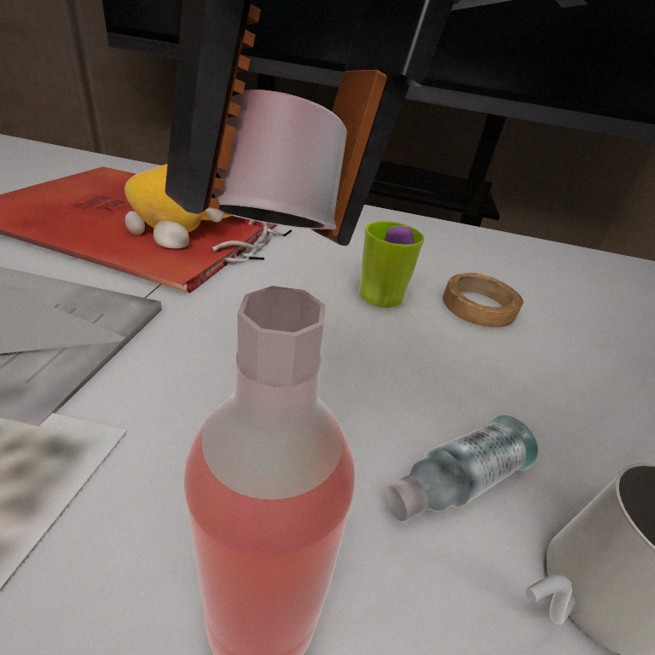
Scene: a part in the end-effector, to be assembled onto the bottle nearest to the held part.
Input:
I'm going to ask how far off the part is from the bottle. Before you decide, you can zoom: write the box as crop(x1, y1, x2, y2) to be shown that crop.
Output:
crop(90, 50, 420, 380)
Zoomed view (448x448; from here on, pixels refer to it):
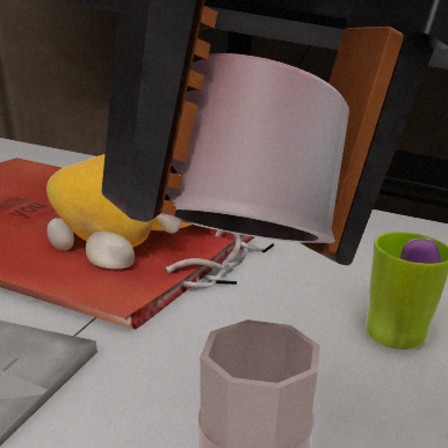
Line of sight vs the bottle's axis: 56°
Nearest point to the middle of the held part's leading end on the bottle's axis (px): (270, 231)
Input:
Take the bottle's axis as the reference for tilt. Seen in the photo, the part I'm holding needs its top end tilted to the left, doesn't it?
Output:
Yes
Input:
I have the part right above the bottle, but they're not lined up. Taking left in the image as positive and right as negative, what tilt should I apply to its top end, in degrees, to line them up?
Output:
5°
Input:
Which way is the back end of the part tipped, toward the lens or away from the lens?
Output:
Away from the lens
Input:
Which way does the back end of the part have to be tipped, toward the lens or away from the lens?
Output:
Toward the lens
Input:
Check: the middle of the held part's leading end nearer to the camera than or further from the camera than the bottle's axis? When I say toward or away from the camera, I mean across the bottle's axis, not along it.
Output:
Further
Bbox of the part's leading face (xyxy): [151, 205, 334, 243]
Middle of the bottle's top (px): (262, 350)
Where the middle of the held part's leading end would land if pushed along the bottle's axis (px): (239, 346)
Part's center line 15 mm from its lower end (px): (257, 137)
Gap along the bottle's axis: 25.0 mm
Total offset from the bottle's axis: 4.5 mm
